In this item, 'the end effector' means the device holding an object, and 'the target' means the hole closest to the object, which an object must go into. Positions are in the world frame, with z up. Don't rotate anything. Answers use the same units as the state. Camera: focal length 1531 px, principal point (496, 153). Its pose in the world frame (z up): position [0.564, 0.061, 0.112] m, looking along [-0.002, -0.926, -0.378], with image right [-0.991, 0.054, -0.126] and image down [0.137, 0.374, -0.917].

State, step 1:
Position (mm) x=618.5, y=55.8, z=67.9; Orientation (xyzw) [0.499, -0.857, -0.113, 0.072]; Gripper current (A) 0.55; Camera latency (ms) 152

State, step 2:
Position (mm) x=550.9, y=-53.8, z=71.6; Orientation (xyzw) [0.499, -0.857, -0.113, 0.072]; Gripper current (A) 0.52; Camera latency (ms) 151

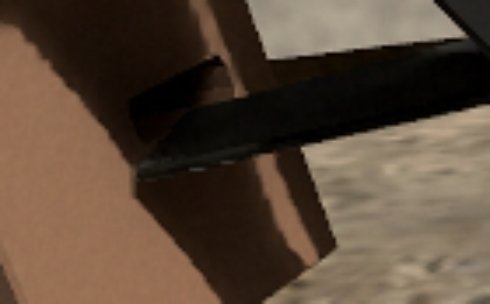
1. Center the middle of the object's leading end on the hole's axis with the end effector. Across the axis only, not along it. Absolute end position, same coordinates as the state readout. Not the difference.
x=548.2, y=-58.9, z=74.4

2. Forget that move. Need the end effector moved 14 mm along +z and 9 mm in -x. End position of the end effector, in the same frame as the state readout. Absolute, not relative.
x=541.9, y=-53.8, z=85.6
